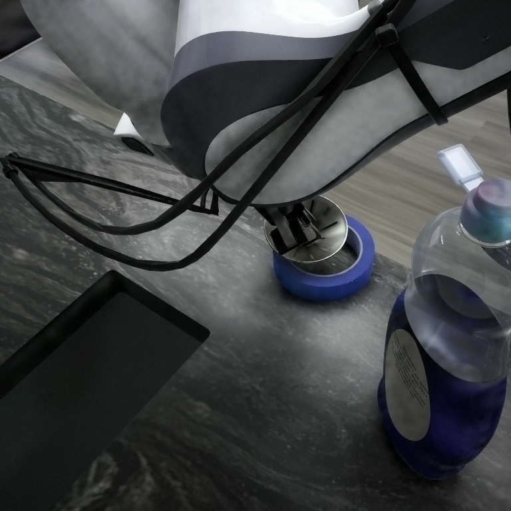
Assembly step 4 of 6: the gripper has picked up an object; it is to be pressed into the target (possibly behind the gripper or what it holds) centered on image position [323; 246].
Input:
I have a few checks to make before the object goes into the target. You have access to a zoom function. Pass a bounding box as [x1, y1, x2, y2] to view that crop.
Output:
[200, 130, 390, 320]
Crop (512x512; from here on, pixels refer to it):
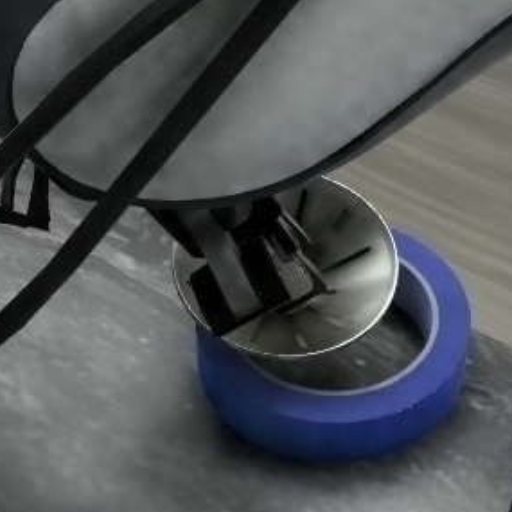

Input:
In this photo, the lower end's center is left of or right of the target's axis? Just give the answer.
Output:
left

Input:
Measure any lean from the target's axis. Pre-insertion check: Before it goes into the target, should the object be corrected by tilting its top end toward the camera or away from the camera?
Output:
Its top end should be tilted 9.5° away from the camera.

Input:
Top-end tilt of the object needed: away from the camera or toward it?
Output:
The top end needs tilting 9.5° away from the camera.

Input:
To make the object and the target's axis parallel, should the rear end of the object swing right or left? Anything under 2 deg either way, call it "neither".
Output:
left

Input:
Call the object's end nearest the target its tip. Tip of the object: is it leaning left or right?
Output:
Left.

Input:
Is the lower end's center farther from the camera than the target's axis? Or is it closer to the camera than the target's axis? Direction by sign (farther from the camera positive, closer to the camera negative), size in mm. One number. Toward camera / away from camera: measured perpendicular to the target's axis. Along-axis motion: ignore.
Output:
5.8
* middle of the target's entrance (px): (332, 313)
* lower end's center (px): (282, 285)
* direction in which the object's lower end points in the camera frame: [0.02, 0.52, 0.86]
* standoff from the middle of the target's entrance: 9.5 mm
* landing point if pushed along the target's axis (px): (282, 301)
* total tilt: 10.1 deg
